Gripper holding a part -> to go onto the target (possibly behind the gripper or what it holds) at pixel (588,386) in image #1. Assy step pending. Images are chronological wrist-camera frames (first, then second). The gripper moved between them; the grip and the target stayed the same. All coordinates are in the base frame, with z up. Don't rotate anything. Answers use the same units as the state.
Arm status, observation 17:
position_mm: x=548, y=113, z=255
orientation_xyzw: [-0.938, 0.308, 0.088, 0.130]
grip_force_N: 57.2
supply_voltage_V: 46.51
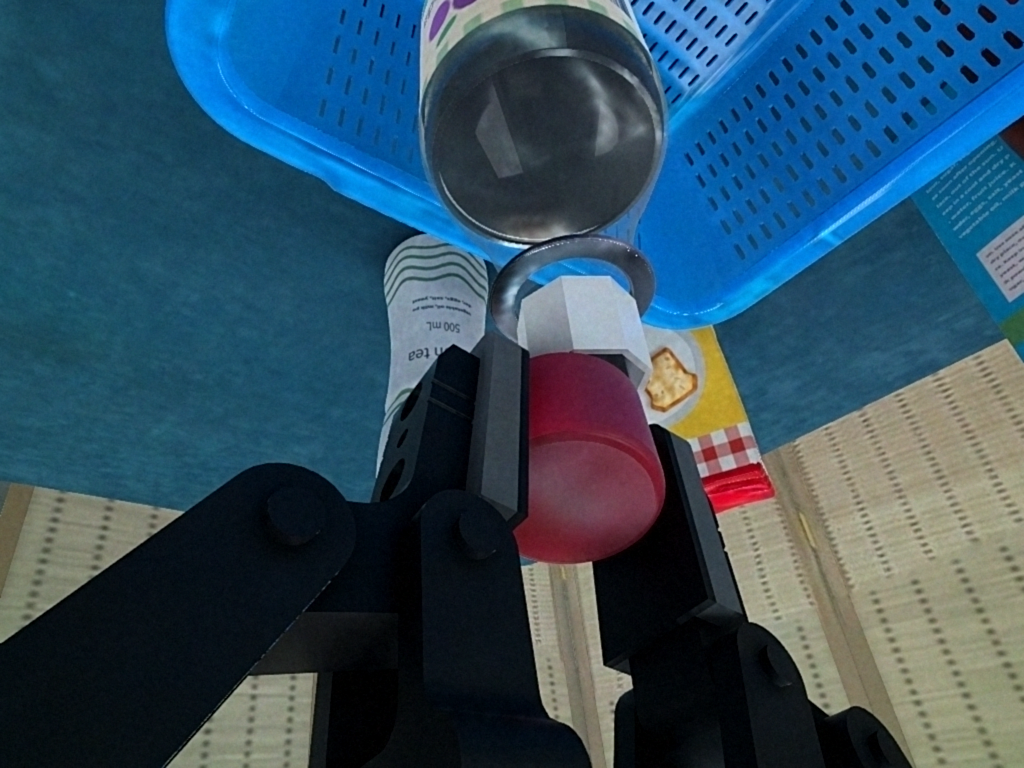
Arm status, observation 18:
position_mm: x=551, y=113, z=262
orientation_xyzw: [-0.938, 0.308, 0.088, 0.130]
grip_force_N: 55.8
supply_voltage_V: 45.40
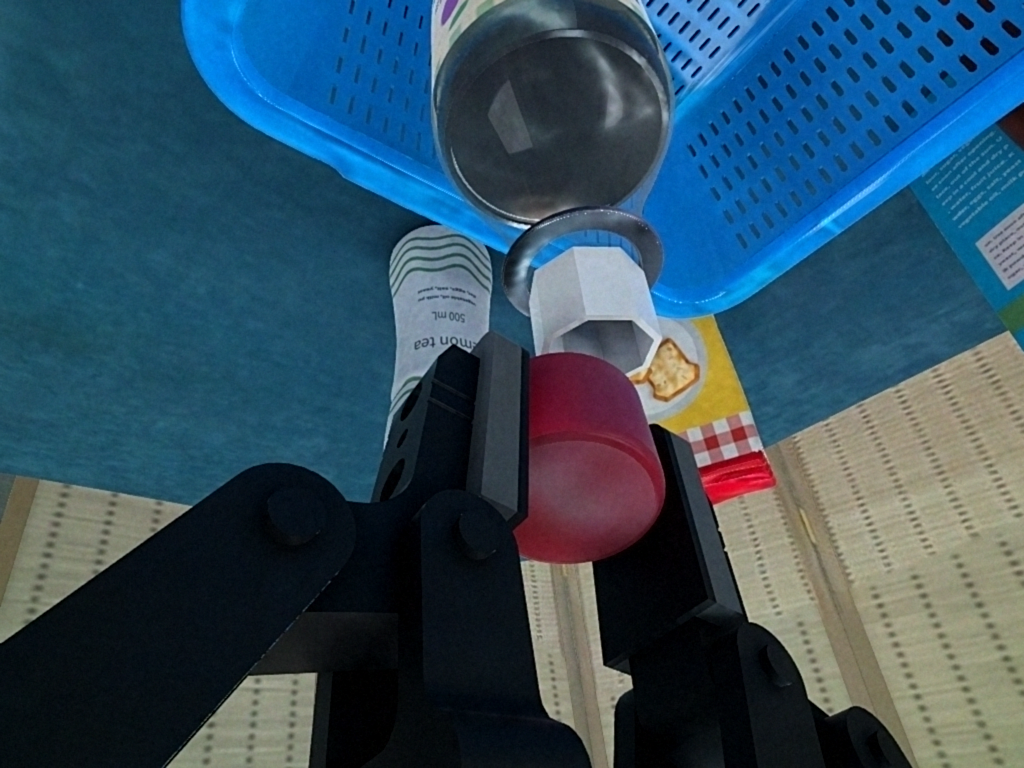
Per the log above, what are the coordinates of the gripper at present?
x=551, y=113, z=262
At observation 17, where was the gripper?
x=548, y=113, z=255
